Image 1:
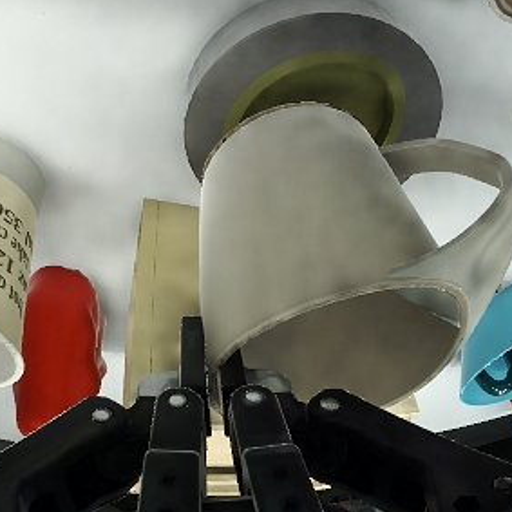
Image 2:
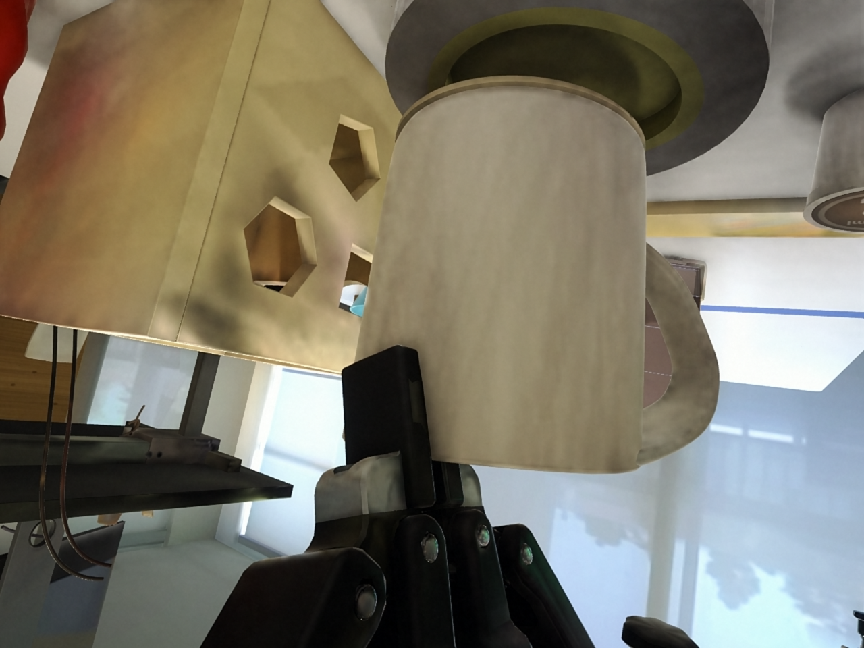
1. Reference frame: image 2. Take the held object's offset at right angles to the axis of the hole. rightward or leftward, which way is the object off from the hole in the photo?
leftward

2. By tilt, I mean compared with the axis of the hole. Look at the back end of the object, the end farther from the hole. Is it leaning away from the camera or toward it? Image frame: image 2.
Toward it

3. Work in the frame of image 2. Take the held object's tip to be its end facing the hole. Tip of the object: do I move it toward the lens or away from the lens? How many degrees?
Toward the lens, 2°

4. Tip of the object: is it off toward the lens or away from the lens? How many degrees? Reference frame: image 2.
Away from the lens, 2°

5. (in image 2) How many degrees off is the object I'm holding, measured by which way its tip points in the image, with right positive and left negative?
-3°

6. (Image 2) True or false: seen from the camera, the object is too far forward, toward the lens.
True
